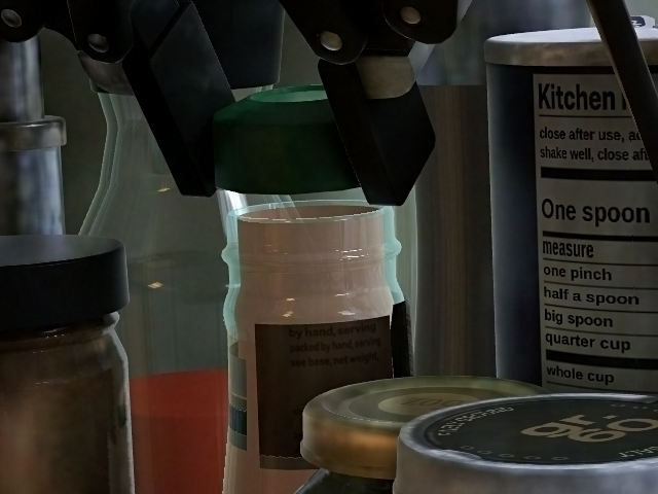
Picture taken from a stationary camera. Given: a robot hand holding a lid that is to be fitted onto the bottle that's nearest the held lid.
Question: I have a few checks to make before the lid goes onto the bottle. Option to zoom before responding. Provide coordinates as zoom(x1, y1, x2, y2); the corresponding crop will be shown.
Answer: zoom(130, 0, 490, 360)
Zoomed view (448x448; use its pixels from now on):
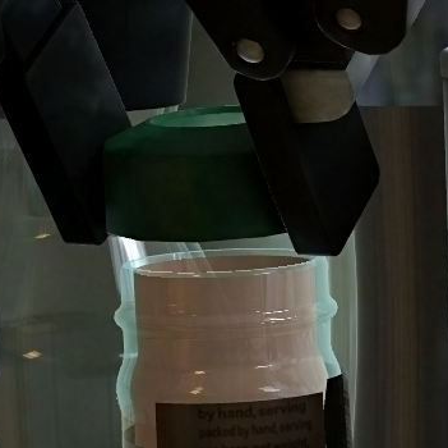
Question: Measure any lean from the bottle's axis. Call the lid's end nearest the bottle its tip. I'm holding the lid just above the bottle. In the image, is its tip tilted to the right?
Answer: Yes
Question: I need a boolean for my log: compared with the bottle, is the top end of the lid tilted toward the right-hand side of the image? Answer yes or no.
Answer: no
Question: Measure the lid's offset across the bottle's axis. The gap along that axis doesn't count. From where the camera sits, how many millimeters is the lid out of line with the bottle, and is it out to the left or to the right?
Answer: 0.7 mm, to the right
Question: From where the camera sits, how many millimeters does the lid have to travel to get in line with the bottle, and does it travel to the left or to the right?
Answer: 0.7 mm, to the left
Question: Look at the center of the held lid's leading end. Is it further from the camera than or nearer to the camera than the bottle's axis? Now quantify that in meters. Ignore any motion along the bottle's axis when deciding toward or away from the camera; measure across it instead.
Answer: Further, 0.0018 m
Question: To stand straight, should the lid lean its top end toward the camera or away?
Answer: away
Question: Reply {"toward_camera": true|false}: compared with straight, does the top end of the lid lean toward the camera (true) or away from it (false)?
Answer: {"toward_camera": true}
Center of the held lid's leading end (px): (226, 219)
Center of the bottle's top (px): (223, 259)
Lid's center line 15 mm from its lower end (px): (219, 130)
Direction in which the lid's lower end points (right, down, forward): [0.08, 0.98, 0.21]
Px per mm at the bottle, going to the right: 6.0
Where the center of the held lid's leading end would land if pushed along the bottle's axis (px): (227, 258)
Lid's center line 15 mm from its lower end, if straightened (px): (222, 129)
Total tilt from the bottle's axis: 5 degrees
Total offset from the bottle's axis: 0.0020 m
